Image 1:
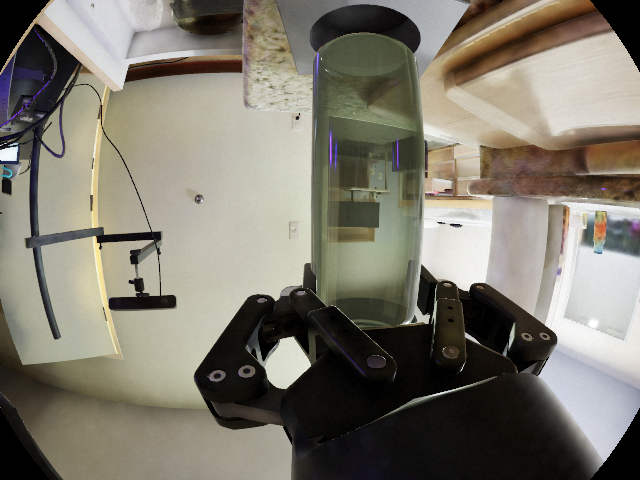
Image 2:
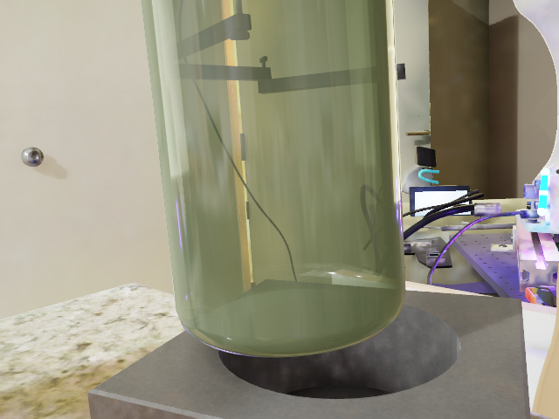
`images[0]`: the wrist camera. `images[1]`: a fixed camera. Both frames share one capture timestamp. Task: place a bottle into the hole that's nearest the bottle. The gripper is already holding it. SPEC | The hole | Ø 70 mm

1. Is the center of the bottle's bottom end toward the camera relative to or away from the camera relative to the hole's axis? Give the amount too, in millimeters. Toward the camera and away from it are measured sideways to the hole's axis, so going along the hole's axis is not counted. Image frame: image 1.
Away, 13.6 mm
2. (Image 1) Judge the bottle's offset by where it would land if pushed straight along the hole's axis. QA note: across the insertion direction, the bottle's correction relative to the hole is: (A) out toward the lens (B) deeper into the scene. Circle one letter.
A
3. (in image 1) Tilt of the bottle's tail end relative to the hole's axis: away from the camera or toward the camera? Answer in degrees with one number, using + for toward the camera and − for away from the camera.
-1
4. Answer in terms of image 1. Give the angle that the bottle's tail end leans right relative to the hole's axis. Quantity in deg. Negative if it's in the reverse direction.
0
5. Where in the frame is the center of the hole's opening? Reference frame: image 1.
(365, 40)
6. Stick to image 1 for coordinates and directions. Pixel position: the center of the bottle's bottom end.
(364, 57)
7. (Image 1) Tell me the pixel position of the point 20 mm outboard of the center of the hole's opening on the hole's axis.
(366, 65)
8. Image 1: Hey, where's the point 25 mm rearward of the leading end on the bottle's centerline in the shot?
(366, 88)
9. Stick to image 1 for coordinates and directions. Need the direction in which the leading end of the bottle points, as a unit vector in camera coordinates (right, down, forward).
[0.01, -0.99, -0.15]
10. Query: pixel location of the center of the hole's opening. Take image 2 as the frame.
(335, 335)
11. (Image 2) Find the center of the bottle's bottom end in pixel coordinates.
(291, 315)
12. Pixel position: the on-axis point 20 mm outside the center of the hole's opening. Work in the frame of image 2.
(332, 271)
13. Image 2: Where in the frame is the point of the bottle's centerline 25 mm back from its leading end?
(285, 236)
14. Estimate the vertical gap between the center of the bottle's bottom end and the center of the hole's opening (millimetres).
5.1 mm
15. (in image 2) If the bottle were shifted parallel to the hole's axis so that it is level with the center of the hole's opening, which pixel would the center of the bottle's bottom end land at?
(292, 331)
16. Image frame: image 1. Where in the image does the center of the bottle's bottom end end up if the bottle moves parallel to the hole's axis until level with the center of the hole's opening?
(364, 52)
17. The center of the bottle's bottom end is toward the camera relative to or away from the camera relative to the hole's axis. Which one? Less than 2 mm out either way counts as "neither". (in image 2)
Away
